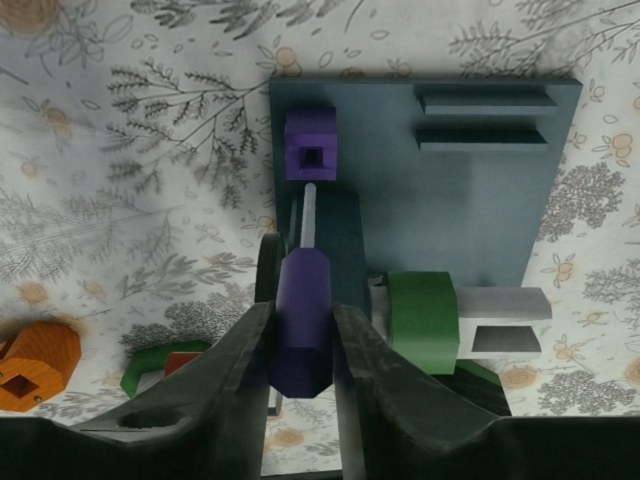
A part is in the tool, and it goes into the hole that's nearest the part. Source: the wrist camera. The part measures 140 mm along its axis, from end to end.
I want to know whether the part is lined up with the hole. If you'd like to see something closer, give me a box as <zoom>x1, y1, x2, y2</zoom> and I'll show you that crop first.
<zoom>260, 120, 390, 250</zoom>
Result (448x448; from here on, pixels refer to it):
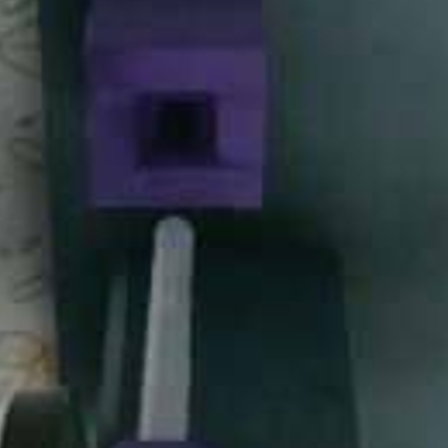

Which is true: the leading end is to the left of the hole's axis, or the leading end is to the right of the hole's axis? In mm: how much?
0.4 mm right

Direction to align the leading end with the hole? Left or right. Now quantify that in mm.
0.4 mm left

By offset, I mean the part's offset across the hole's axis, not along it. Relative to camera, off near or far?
Far

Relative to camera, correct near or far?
Near

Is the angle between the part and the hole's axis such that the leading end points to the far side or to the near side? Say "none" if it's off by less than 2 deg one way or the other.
far side

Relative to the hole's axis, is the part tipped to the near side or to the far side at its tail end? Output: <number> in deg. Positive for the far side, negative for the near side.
-11

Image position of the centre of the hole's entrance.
(175, 130)

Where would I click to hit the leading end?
(174, 230)

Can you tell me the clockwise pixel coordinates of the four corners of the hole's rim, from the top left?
(136, 94), (214, 95), (214, 164), (138, 163)

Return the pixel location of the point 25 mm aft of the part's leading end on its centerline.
(171, 293)

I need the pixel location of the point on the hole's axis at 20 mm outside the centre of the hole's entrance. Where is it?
(173, 197)

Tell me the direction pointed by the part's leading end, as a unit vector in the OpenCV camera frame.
[0.00, -0.42, 0.91]

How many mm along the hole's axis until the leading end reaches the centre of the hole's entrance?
14.4 mm

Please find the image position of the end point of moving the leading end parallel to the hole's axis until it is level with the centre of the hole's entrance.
(176, 181)
